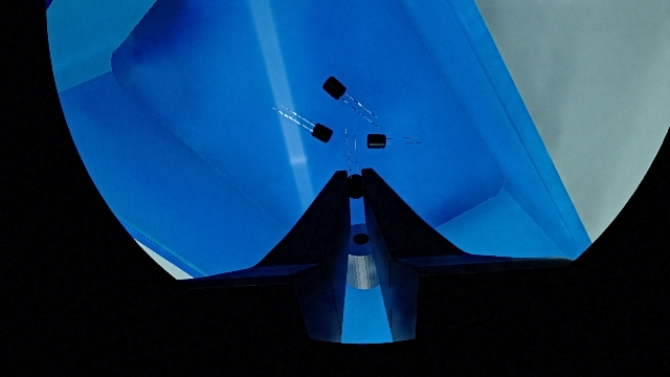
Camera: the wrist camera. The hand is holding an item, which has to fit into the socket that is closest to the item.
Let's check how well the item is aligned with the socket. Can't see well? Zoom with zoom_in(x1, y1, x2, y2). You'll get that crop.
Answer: zoom_in(290, 100, 470, 280)
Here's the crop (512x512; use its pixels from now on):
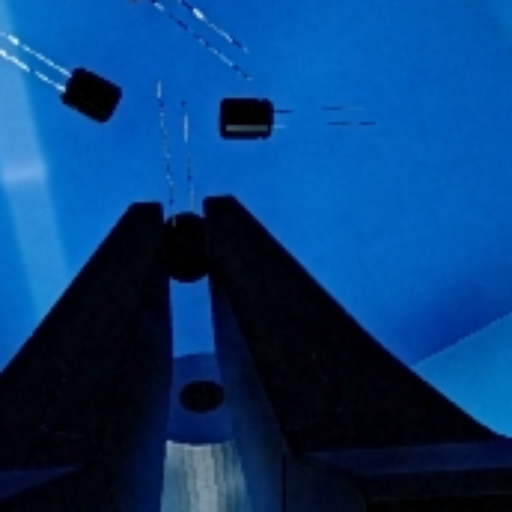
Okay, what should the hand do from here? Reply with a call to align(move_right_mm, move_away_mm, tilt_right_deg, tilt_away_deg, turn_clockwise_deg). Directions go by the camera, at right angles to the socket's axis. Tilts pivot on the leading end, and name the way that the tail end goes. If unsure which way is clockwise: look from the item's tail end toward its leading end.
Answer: align(-0.1, 2.2, -1, 4, 0)
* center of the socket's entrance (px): (202, 396)
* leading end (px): (189, 270)
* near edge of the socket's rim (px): (204, 412)
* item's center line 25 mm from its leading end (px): (173, 109)
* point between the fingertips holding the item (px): (178, 232)
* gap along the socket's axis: 25.3 mm
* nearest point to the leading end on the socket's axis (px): (187, 261)
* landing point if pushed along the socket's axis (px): (203, 405)
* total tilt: 4°
